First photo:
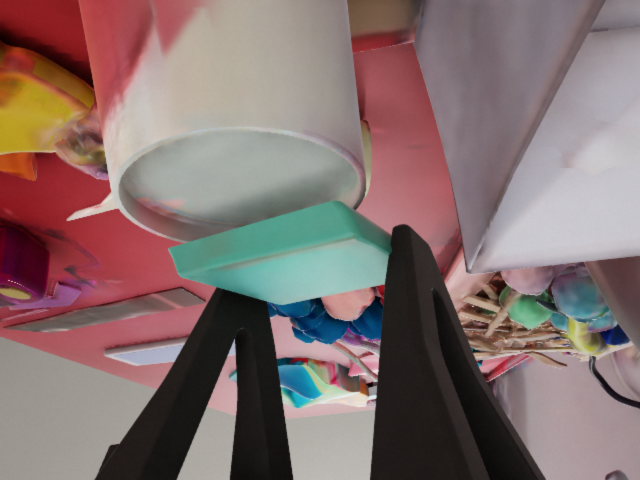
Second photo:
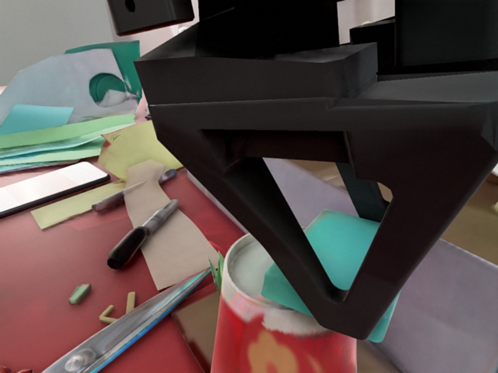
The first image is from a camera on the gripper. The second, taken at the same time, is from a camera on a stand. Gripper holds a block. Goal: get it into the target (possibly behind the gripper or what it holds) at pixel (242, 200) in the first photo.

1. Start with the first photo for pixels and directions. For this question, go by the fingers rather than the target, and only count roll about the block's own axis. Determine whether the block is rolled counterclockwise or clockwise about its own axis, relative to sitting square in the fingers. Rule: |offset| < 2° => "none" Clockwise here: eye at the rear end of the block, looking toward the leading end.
none
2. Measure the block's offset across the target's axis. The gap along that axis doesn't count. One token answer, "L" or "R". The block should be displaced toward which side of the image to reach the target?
L
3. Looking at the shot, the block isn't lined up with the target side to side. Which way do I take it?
Left
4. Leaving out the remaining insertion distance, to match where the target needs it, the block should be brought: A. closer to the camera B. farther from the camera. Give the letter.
A
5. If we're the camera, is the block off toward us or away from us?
away from us
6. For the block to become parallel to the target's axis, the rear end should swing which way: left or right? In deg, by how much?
Right, 2°
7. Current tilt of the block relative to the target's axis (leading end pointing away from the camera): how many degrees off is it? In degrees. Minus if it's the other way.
-1
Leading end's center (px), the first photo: (294, 246)
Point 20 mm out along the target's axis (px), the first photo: (246, 289)
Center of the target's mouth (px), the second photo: (288, 260)
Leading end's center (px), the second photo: (340, 274)
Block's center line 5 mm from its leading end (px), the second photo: (341, 263)
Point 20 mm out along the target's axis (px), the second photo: (288, 217)
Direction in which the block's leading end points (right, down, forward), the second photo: [0.09, 0.89, 0.46]
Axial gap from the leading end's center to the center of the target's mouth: 3.7 mm
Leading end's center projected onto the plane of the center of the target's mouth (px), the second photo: (340, 282)
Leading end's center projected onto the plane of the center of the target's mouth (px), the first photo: (293, 233)
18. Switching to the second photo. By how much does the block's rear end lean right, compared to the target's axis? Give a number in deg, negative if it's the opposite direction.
-1
